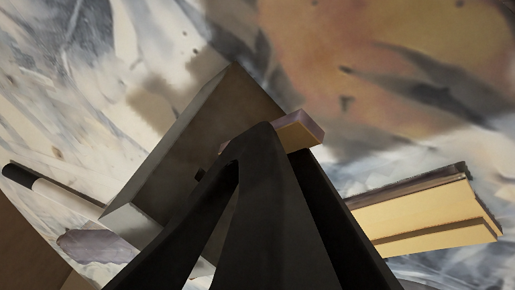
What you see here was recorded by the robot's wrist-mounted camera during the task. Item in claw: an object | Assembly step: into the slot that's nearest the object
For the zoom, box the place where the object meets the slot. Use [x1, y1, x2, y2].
[160, 60, 320, 220]
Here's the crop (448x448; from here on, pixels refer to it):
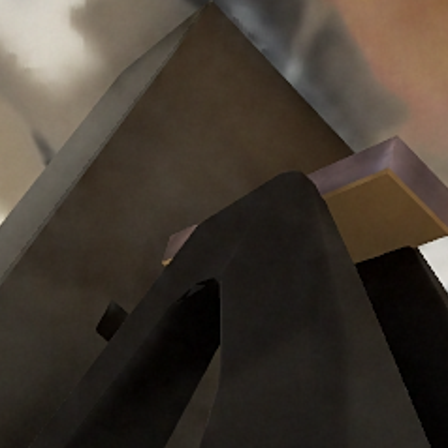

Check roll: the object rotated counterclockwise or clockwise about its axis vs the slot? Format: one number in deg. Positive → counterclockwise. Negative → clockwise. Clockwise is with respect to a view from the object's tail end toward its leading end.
8

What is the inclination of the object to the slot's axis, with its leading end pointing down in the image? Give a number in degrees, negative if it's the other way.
-5

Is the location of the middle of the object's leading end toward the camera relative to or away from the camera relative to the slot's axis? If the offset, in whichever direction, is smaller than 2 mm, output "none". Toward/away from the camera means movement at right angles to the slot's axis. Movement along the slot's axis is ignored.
away

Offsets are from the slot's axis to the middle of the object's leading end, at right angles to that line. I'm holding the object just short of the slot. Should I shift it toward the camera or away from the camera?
I should shift it toward the camera.

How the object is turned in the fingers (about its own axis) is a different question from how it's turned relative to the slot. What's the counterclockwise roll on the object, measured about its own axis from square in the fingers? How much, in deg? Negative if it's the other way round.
0
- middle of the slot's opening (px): [138, 345]
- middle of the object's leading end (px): [190, 277]
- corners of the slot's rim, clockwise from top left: [111, 298], [181, 359], [164, 391], [92, 329]
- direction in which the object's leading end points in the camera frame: [-0.70, 0.26, 0.66]
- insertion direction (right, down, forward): [-0.66, 0.34, 0.67]
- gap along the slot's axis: 4 mm
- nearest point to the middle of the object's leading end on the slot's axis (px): [158, 335]
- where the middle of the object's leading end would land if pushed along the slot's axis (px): [170, 287]
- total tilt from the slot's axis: 5°
